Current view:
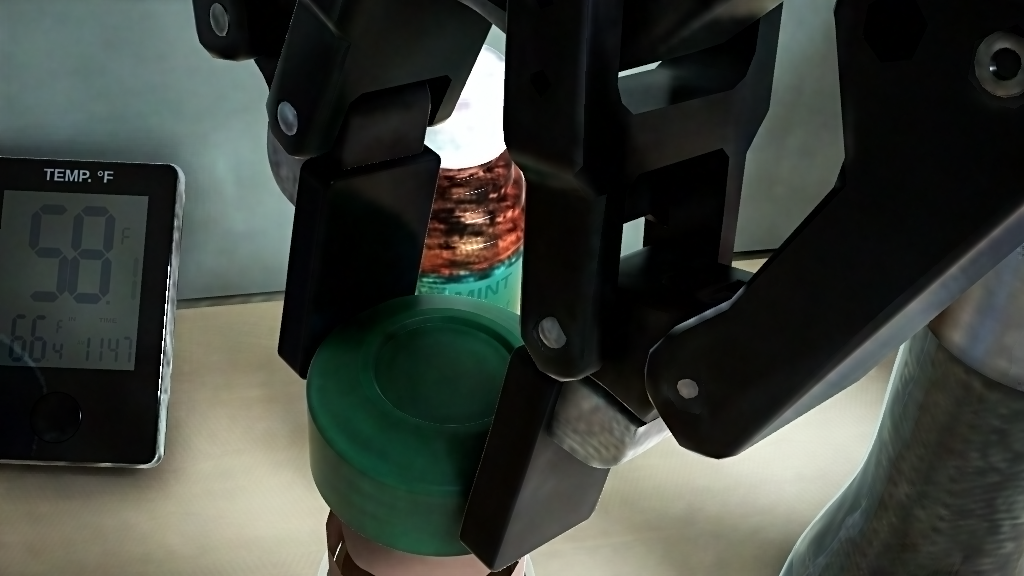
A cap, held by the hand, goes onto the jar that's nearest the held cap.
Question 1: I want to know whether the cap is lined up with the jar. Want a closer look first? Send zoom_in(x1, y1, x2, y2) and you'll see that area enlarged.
zoom_in(200, 146, 630, 576)
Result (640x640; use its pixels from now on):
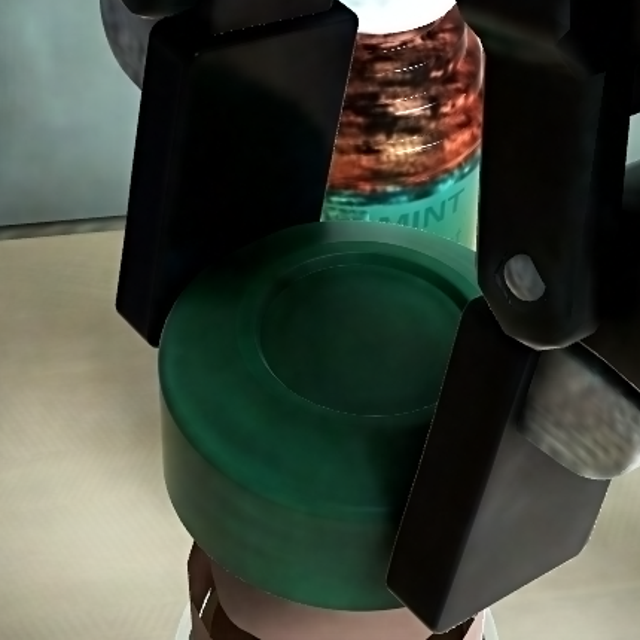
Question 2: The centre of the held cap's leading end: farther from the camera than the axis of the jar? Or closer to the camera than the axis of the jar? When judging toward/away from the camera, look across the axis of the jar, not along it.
closer
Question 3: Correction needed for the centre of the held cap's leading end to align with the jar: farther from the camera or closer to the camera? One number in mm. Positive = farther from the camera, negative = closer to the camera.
4.8
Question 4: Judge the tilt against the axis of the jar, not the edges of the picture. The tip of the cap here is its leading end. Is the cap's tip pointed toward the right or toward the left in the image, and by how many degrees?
Toward the left, 4°
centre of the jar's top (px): (339, 559)
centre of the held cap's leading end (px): (353, 457)
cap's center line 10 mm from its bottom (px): (360, 393)
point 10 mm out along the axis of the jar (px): (340, 505)
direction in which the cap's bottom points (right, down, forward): [-0.12, 0.75, 0.65]
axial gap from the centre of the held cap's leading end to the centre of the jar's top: 24.0 mm
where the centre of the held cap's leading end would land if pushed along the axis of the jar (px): (350, 593)
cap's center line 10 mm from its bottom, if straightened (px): (354, 393)
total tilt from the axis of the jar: 4°
